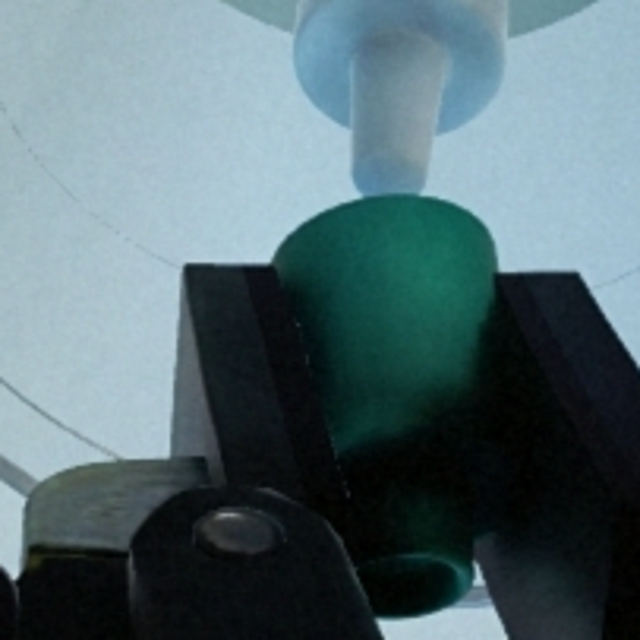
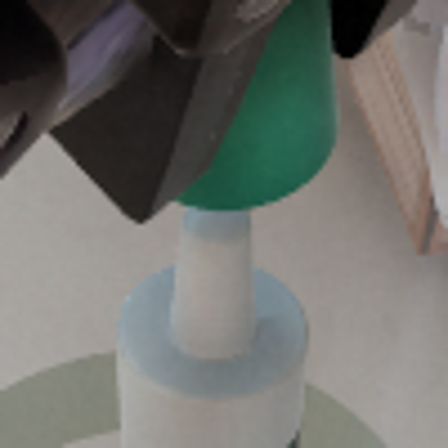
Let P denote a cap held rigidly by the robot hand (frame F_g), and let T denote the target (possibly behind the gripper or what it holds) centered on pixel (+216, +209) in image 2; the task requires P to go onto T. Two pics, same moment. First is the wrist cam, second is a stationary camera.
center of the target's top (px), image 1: (388, 190)
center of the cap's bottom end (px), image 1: (379, 258)
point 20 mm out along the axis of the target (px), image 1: (376, 376)
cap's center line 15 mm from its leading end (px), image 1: (390, 429)
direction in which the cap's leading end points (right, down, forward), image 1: [0.04, -0.77, 0.63]
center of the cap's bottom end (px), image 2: (236, 136)
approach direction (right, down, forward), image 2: [-0.11, 0.56, 0.82]
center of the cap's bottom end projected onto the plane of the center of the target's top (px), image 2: (233, 216)
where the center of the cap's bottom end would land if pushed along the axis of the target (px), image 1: (384, 175)

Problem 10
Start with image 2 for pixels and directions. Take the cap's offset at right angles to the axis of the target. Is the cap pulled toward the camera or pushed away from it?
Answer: pulled

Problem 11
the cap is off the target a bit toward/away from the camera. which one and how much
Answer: toward, 0.7 mm

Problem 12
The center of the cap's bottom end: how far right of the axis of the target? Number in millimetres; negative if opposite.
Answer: +1.4

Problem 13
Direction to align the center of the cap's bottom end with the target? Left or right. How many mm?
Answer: 1.4 mm left

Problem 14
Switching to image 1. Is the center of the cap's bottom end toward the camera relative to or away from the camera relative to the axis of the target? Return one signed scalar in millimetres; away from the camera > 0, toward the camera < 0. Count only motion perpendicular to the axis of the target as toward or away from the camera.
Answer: -1.5

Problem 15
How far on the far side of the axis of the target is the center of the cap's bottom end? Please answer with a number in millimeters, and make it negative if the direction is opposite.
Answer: -1.5
